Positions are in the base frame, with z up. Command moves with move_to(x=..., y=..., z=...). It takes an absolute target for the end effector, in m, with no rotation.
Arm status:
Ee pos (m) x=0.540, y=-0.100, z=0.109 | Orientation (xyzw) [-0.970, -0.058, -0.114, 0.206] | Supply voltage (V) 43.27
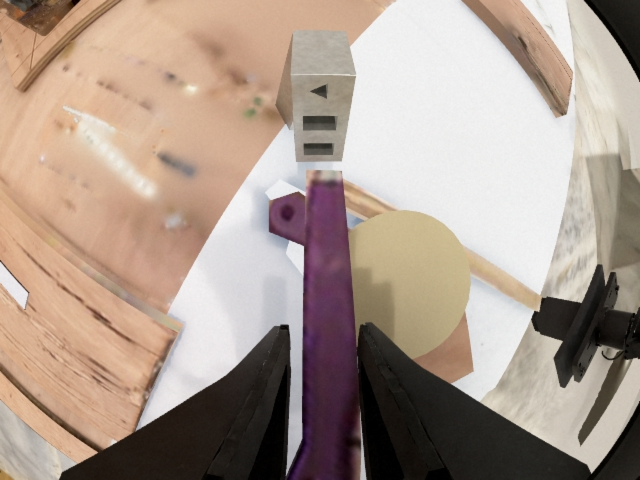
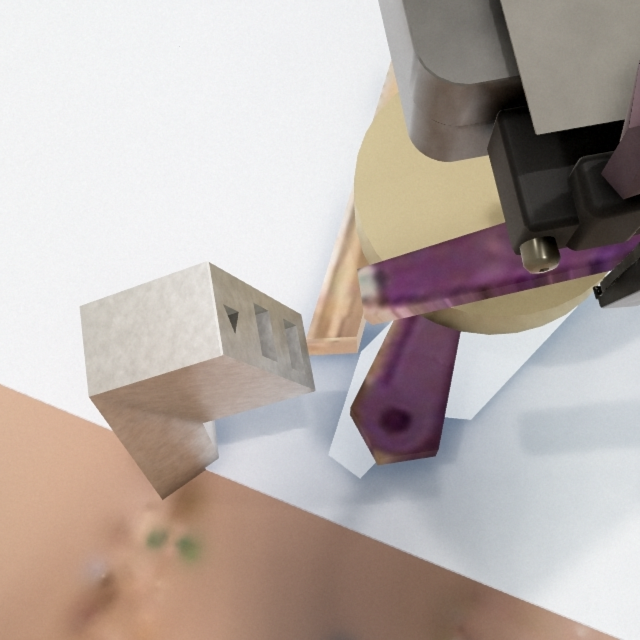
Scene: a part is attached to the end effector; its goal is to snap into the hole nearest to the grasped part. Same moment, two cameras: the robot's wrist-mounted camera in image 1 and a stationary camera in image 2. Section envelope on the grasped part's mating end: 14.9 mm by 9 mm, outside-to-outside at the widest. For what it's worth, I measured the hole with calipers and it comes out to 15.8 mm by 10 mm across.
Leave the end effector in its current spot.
move_to(x=0.540, y=-0.100, z=0.109)
